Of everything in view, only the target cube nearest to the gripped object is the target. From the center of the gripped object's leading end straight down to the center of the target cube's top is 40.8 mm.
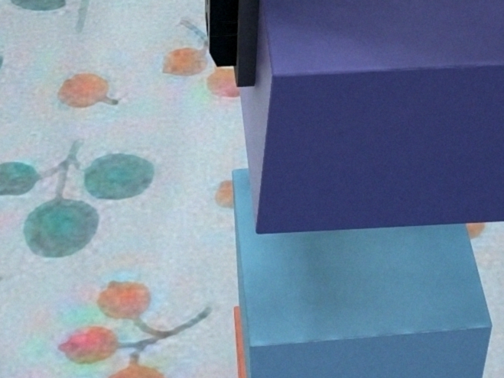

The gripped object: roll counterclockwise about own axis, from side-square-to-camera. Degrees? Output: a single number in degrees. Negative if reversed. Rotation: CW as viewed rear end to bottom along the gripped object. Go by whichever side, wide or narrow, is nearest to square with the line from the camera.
+18.3

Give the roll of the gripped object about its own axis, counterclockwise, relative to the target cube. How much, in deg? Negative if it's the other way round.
+0.7

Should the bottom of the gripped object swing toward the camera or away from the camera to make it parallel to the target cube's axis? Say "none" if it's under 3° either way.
toward

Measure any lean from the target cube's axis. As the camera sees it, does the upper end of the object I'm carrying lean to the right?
Yes

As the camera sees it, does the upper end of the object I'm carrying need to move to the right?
No

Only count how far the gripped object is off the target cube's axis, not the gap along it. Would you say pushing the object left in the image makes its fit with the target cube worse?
No

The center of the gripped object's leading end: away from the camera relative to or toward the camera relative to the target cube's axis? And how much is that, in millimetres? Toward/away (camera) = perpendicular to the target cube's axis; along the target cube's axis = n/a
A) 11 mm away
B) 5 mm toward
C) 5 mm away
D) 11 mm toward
A

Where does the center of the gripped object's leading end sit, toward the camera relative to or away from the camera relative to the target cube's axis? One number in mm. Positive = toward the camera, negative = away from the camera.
-11
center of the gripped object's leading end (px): [368, 122]
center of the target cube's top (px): [354, 242]
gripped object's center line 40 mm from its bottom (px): [387, 31]
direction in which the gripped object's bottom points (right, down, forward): [-0.03, 0.52, 0.85]
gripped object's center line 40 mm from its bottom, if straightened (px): [373, 12]
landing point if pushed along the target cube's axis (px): [363, 216]
